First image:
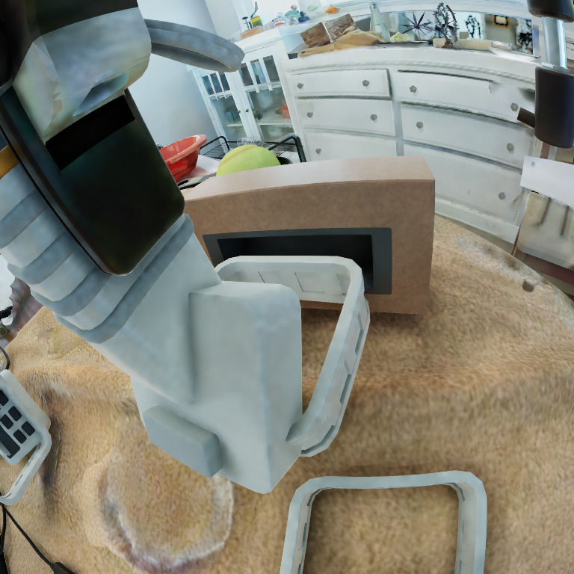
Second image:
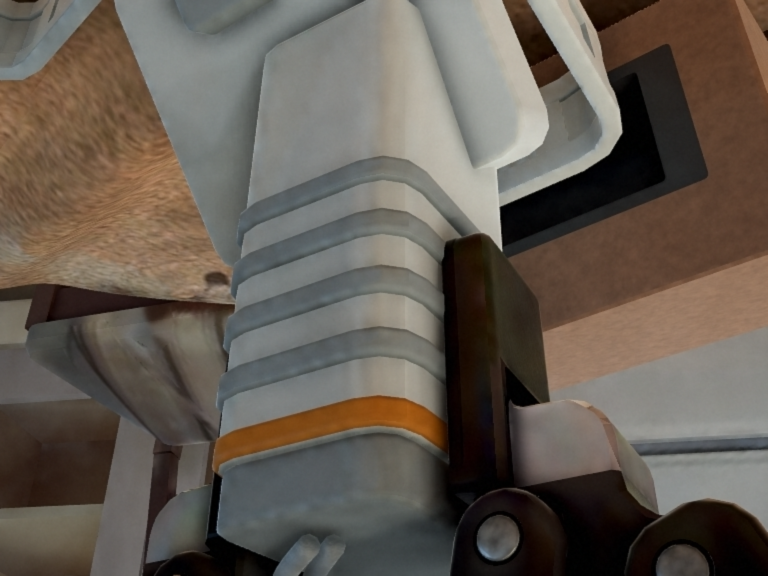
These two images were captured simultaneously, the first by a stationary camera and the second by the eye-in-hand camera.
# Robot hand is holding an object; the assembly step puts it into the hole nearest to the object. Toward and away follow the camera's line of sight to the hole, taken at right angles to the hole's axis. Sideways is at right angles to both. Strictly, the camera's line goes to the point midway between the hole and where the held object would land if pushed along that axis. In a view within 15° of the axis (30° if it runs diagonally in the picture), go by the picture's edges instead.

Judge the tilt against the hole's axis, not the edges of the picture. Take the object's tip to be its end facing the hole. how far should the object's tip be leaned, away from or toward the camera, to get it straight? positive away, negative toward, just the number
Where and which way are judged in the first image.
+12°

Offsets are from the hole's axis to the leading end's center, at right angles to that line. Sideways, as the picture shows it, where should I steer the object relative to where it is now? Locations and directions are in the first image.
Further left

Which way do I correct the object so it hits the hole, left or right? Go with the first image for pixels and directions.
left

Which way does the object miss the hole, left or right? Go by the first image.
right

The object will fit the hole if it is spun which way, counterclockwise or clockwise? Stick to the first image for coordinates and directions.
clockwise

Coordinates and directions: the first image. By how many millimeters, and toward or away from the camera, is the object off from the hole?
2.3 mm away from the camera.
